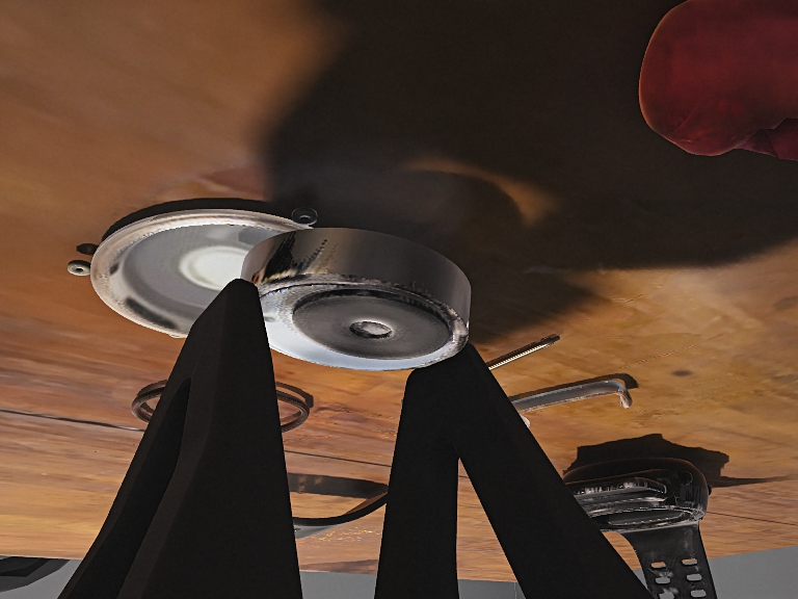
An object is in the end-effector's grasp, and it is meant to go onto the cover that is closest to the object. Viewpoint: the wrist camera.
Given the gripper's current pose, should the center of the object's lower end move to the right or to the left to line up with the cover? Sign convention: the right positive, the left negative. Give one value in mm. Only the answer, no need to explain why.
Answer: -20.0
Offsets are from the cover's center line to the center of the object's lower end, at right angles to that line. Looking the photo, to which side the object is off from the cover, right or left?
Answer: Right
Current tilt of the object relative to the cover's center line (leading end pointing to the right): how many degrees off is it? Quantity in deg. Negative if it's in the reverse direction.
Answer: 7.8
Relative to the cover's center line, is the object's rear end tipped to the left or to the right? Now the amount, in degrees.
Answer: 7.8° left
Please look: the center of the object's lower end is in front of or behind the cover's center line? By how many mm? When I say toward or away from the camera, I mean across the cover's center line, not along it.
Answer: 5.7 mm in front
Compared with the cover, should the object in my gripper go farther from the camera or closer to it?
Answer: It should go farther from the camera.
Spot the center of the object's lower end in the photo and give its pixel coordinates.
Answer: (356, 285)
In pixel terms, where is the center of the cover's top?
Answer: (227, 276)
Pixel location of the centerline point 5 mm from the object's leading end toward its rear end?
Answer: (352, 315)
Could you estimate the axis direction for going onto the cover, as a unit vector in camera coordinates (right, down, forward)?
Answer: [-0.04, -0.91, 0.41]
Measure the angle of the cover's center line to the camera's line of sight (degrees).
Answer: 64.5
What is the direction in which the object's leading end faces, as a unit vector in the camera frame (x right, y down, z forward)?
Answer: [0.09, -0.90, 0.43]
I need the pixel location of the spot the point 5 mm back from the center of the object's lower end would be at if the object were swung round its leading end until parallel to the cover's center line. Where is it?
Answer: (357, 315)
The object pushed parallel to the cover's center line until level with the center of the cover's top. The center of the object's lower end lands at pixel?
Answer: (356, 262)
